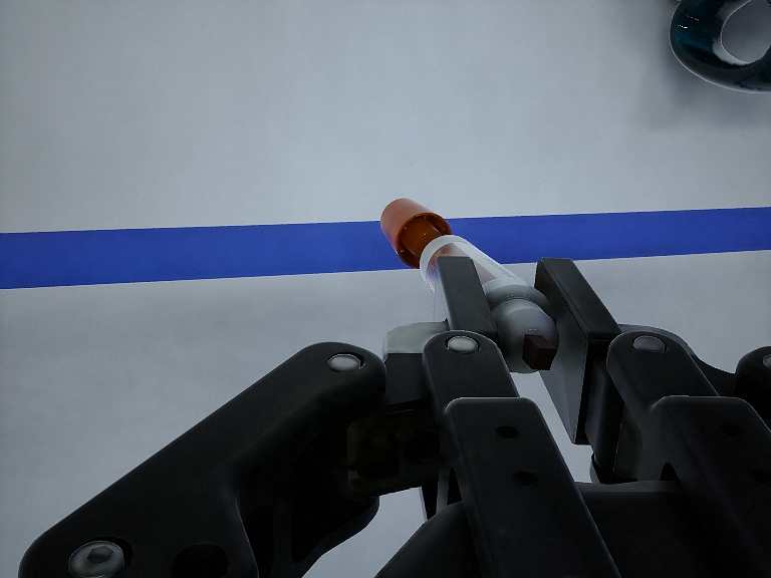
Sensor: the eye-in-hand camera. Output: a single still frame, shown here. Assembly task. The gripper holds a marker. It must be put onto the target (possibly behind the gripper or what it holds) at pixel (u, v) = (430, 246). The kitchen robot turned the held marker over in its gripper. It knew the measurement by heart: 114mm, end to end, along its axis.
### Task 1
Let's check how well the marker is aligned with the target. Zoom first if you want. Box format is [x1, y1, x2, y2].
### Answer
[400, 220, 510, 330]
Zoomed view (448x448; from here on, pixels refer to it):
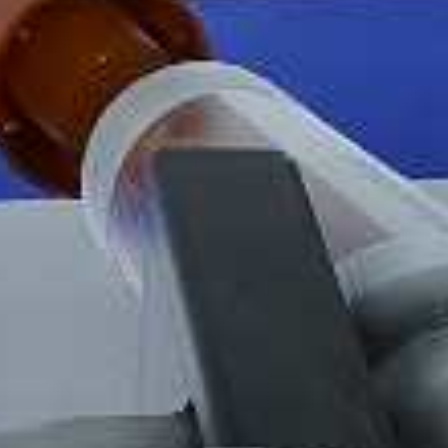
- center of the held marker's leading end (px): (199, 179)
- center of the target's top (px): (124, 109)
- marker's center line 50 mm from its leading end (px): (318, 298)
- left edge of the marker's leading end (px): (80, 188)
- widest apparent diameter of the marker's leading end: 240 px
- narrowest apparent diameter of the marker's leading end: 232 px
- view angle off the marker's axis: 11 degrees
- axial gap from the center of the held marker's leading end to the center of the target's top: 4.3 mm
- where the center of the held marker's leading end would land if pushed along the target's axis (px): (179, 160)
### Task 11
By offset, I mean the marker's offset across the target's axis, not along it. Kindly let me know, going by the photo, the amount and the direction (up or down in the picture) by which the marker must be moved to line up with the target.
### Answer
Up, 4.4 mm
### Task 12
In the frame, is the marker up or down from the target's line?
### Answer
It's down from the line in the frame.
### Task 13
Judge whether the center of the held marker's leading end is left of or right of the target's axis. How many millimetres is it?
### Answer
right, 4.4 mm
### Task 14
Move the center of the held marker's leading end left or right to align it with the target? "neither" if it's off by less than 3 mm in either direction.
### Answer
left
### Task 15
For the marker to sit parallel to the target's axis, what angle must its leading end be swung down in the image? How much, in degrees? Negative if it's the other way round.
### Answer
-12
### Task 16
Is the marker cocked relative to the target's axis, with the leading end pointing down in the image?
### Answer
yes
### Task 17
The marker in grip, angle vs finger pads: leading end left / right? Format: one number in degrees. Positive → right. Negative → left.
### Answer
-1
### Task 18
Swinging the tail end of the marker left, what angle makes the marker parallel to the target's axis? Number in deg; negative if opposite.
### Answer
-12
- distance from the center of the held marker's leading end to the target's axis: 6.3 mm
